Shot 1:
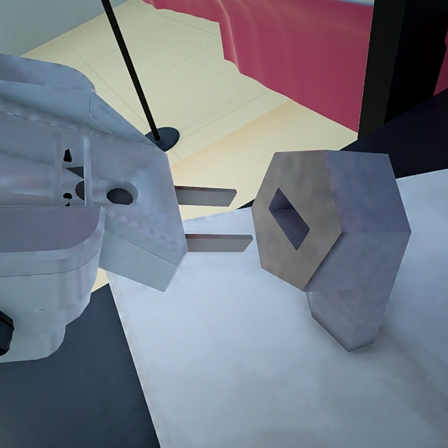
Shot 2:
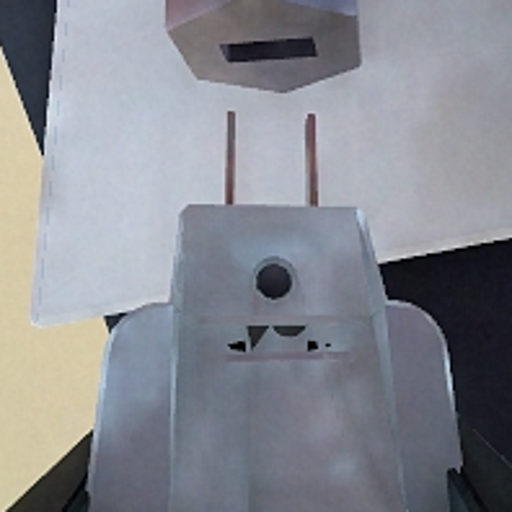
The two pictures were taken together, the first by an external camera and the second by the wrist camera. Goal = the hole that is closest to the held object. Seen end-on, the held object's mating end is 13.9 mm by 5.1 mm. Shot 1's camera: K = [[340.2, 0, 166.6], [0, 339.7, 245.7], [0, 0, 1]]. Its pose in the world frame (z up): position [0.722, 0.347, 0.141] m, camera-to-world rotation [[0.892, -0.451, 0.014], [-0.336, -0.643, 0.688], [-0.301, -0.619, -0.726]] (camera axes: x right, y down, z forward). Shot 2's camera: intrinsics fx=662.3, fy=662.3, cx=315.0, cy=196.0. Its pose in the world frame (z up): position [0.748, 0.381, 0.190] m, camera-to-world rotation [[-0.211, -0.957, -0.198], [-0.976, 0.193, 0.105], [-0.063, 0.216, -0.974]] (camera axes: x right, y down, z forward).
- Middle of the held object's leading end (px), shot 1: (239, 219)
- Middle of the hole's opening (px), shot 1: (287, 217)
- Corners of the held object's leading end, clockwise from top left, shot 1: (236, 188), (254, 239), (243, 252), (227, 203)
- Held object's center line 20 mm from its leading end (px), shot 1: (151, 217)
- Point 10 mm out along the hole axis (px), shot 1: (247, 217)
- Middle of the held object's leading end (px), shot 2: (270, 118)
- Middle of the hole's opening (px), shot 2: (269, 50)
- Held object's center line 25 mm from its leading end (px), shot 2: (271, 273)
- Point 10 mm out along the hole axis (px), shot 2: (269, 107)
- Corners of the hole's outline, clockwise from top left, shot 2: (218, 44), (313, 37), (317, 56), (227, 63)
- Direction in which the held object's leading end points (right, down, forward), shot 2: [-0.02, -0.95, 0.30]
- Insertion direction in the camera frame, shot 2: [-0.03, -0.96, 0.27]
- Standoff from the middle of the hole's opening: 11.8 mm
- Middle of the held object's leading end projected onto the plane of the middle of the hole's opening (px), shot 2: (270, 52)
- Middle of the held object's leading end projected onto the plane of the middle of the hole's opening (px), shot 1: (286, 220)
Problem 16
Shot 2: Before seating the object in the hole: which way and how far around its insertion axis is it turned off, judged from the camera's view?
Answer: clockwise 13°
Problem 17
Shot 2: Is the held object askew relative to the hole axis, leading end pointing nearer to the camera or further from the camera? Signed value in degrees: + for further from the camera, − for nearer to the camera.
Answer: 2
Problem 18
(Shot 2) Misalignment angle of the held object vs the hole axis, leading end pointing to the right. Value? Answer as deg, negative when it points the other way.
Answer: 0
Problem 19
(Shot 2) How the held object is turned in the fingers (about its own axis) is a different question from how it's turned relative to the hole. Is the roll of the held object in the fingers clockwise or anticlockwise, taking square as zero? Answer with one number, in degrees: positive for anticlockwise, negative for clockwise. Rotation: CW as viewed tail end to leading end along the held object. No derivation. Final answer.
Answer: -5
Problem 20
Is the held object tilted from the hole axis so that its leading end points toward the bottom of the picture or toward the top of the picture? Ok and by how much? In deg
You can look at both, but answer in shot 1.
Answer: 1° down
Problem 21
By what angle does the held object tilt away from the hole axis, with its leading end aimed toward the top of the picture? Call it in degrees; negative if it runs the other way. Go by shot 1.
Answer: -1
